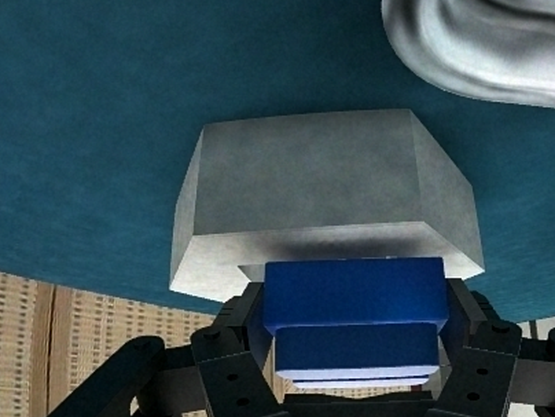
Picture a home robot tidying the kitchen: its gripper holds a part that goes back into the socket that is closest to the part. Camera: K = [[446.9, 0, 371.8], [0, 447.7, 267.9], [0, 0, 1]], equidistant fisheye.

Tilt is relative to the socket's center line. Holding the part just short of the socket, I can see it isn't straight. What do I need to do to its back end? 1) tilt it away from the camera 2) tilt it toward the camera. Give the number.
1
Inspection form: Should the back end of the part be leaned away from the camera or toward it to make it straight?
The back end should be leaned 5° away from the camera.
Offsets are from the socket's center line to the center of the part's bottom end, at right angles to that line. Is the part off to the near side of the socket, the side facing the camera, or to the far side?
near
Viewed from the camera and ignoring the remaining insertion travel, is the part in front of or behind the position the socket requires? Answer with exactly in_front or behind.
in_front
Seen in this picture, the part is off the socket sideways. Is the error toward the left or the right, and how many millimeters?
Toward the right, 13.8 mm
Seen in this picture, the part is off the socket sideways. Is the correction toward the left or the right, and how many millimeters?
Toward the left, 13.8 mm
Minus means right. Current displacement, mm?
-13.8 mm
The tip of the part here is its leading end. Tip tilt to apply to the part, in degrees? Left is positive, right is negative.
+2°
